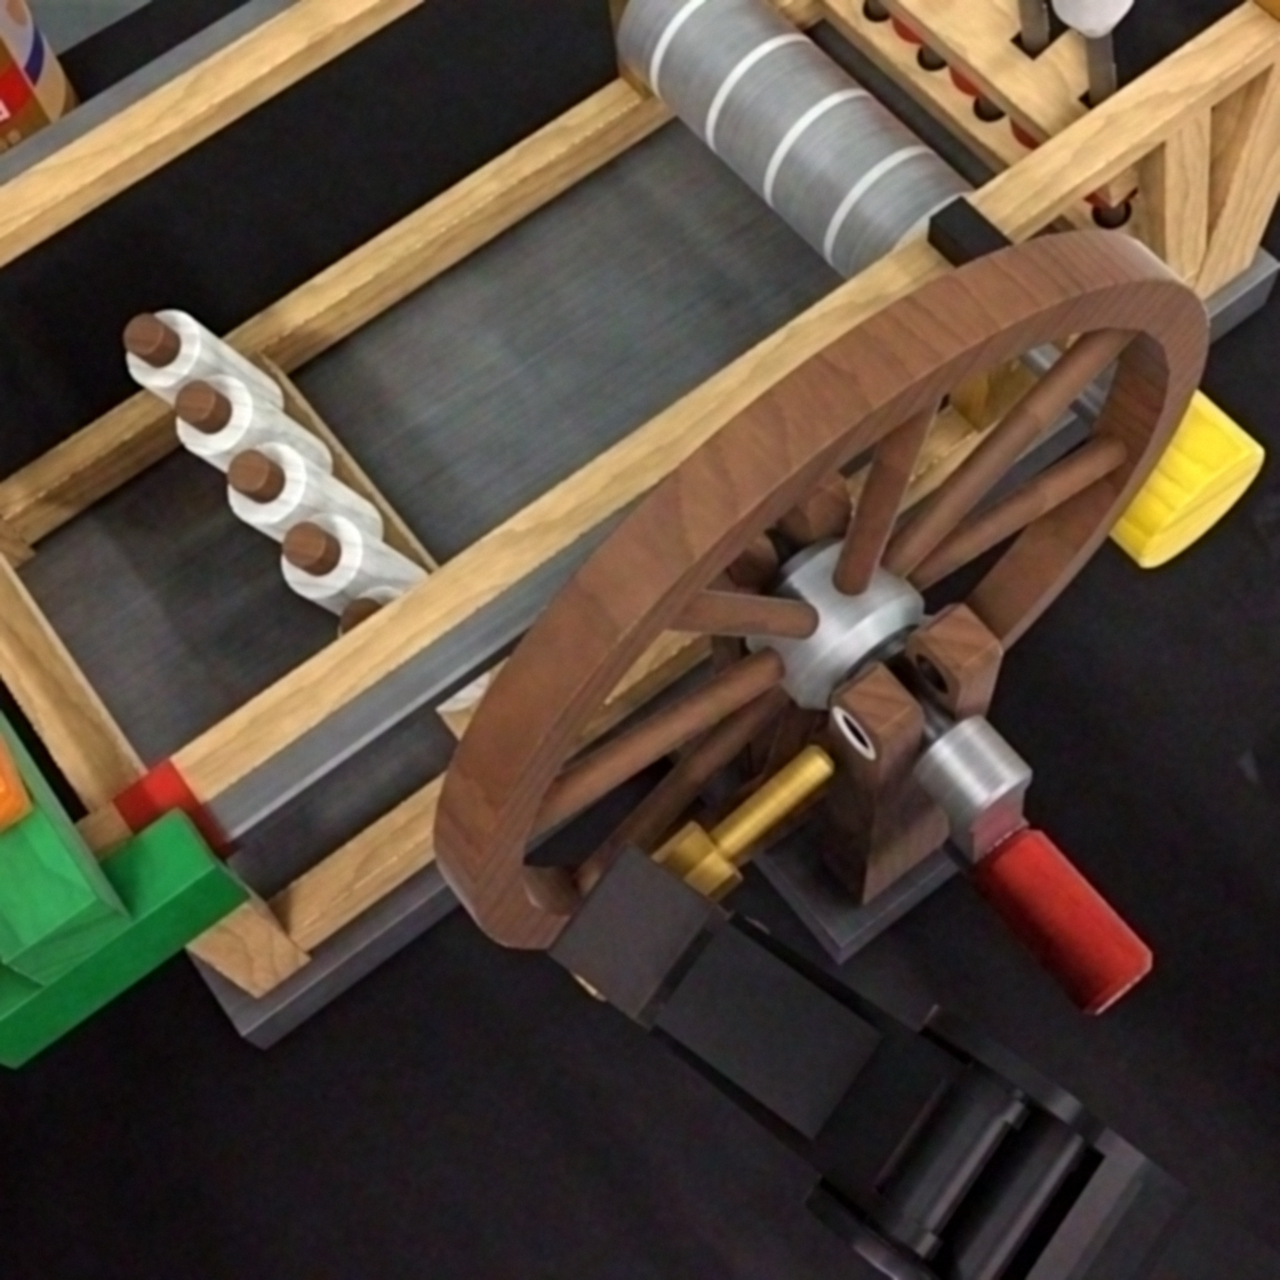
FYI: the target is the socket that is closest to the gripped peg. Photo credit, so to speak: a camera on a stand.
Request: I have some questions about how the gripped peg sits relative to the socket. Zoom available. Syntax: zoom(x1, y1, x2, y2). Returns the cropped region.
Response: zoom(620, 700, 890, 970)
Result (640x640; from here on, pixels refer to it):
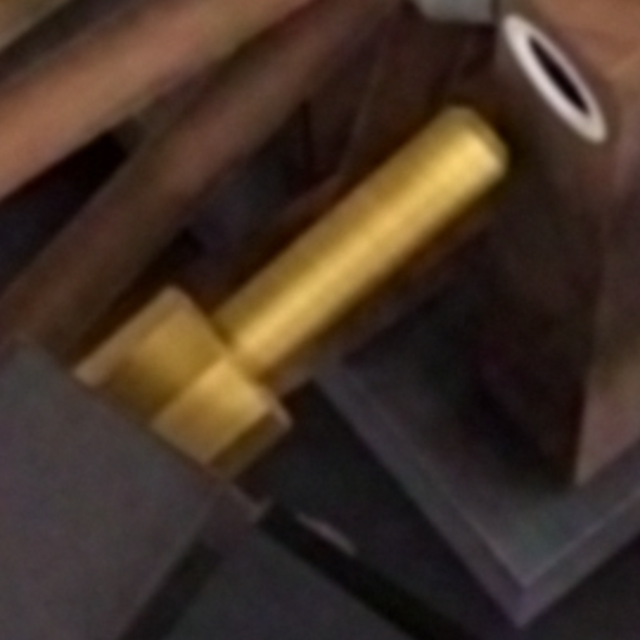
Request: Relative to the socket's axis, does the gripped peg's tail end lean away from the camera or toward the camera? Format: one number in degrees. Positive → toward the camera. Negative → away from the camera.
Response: -9
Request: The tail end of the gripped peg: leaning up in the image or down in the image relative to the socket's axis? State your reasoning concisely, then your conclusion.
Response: Leading end at x=488, y=130
20 mm back along its center line: x=233, y=354
If it were straight, that would be at x=221, y=336
The difference has a component of 21.2 px down in the image
At about 17.23 px/mm, that's 21.2 / 17.23 = 1.2 mm
Its tail end leans asin(1.2 / 20) = 3° that way, so its leading end points up in the image
Answer: Down
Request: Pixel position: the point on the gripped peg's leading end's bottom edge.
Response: x=517, y=162
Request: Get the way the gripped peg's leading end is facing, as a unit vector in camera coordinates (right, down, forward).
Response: [0.75, -0.66, 0.00]
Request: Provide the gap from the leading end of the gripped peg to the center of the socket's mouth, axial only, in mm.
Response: 5.1 mm
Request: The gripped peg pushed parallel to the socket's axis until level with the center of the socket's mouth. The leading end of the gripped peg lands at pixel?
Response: x=556, y=78
